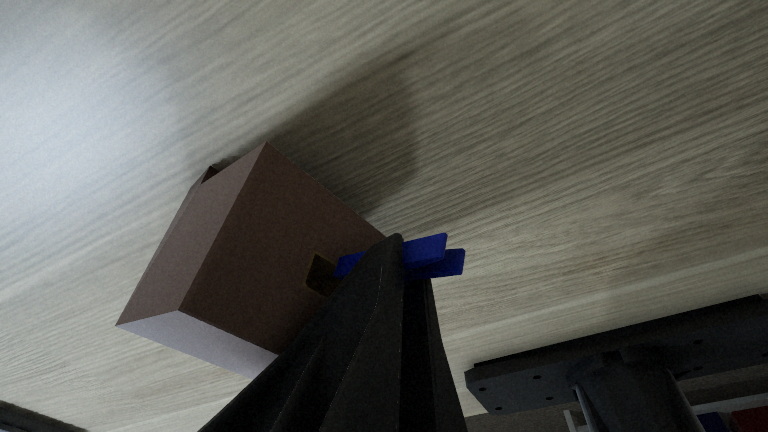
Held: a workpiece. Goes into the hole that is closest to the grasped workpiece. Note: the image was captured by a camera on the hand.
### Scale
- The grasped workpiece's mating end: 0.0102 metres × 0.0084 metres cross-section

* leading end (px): [345, 272]
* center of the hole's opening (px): [325, 277]
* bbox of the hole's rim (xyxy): [304, 252, 344, 302]
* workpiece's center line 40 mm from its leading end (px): [439, 256]
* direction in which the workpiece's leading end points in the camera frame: [-0.73, 0.21, 0.65]
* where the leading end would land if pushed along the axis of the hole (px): [339, 274]
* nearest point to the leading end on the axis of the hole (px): [331, 276]
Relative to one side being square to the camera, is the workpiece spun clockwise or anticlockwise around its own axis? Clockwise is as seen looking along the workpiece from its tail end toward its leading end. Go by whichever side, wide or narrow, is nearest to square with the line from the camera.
clockwise
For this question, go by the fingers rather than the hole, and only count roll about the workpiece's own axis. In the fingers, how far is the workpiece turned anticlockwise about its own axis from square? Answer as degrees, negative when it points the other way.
+1
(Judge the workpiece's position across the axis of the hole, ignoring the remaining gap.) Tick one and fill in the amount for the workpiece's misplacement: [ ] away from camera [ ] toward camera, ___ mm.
Away from camera, 6.6 mm
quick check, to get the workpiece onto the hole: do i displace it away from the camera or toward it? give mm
toward the camera, 6.6 mm
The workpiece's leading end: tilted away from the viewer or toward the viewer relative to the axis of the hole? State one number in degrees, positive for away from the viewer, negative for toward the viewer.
+2
